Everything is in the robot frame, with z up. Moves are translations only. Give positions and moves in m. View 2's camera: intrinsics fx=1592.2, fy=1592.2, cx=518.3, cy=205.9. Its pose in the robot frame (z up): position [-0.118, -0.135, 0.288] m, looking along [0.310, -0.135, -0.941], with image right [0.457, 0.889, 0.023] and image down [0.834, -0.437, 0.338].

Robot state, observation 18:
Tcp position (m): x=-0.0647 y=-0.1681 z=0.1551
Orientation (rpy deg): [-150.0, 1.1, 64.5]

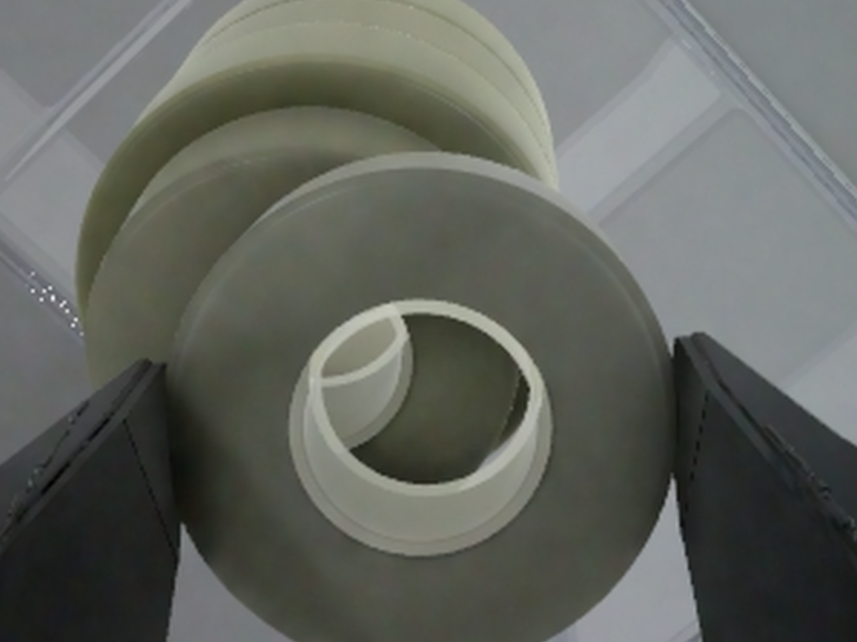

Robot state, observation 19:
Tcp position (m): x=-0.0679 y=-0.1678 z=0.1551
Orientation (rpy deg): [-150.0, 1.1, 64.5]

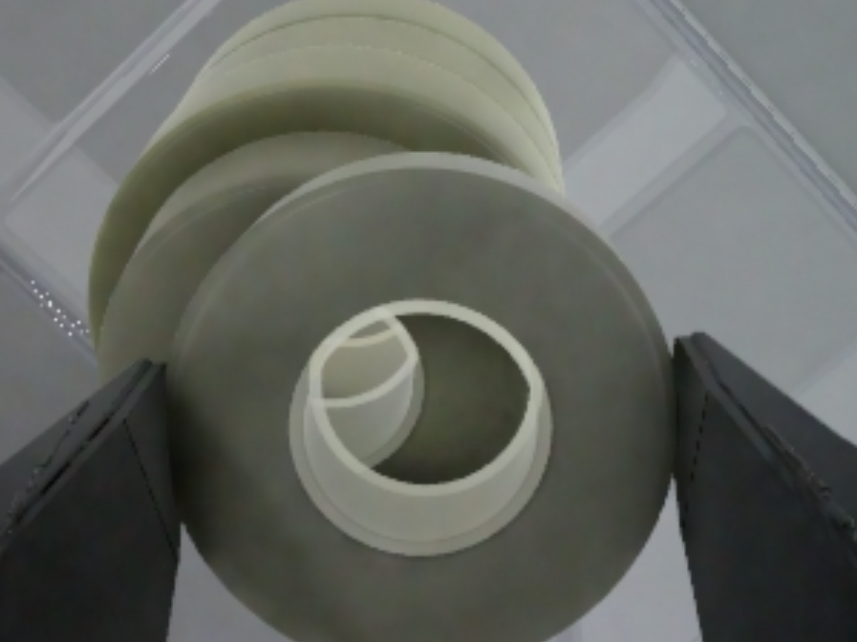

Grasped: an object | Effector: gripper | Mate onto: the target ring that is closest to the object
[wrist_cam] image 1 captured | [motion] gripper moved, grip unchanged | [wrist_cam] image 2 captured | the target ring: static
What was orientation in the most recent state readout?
[-150.0, 1.1, 64.5]
